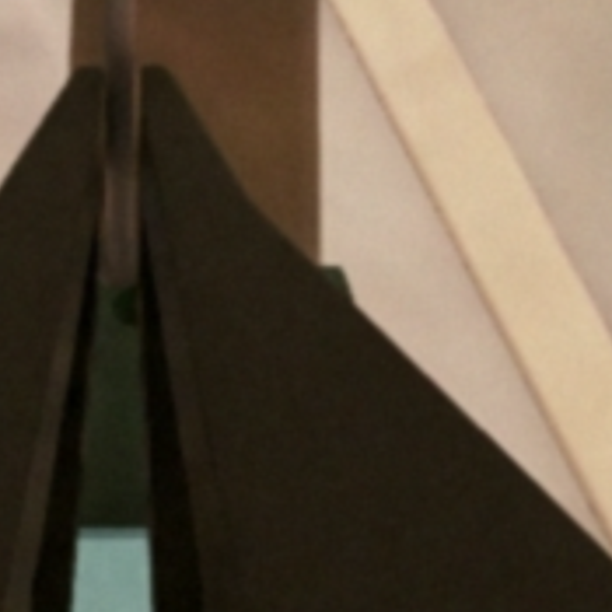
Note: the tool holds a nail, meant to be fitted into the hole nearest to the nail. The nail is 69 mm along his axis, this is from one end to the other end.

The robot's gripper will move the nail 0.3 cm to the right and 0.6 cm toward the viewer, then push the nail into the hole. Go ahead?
No. That move goes the wrong way. Swing the nail's tail end 19° away from the viewer, pivoting on its leading end. Move the nail 0.3 cm to the right and 0.6 cm away from the viewer. Then guide it straight in.

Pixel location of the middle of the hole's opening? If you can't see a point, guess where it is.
(139, 307)

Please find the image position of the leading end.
(119, 262)

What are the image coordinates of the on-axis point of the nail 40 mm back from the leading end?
(119, 43)

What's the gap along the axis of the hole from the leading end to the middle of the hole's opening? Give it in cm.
1.1 cm

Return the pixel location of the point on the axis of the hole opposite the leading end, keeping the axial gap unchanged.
(140, 234)

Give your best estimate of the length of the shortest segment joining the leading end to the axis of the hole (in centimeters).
0.6 cm
